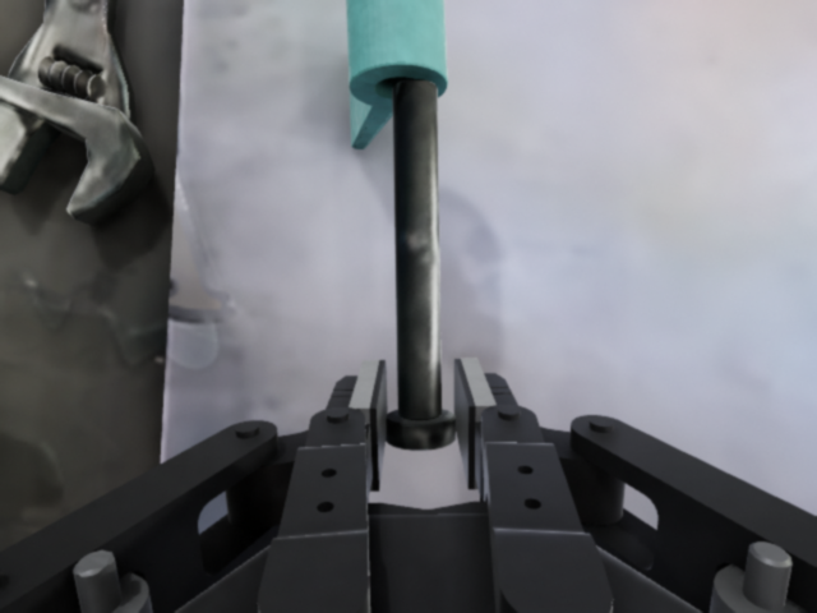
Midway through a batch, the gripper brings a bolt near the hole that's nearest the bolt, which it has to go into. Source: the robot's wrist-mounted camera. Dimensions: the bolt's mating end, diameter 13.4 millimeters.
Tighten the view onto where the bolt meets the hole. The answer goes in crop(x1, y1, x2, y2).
crop(320, 0, 540, 220)
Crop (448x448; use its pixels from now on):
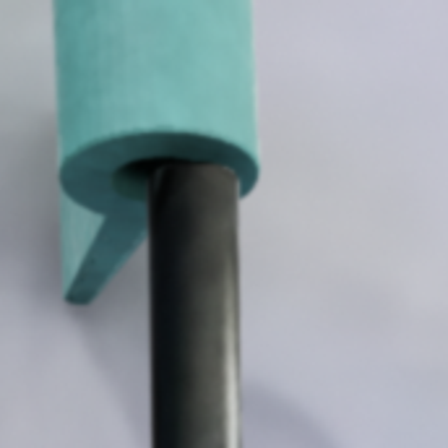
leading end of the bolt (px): (192, 177)
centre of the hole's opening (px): (159, 180)
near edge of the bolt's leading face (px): (192, 159)
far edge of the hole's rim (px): (161, 202)
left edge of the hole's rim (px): (109, 183)
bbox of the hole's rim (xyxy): [109, 156, 210, 202]
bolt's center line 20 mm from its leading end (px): (194, 317)
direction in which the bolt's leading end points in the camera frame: [-0.02, -1.00, -0.05]
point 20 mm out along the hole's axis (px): (165, 313)
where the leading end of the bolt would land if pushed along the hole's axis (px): (191, 166)
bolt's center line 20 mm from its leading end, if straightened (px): (198, 314)

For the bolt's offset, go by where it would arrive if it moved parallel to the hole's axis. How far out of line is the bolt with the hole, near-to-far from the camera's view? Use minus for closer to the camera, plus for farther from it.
-4 mm

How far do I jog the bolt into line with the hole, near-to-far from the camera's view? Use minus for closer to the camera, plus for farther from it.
+4 mm

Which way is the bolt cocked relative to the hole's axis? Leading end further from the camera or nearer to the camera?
nearer

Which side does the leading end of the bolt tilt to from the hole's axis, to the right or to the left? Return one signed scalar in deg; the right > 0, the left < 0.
1
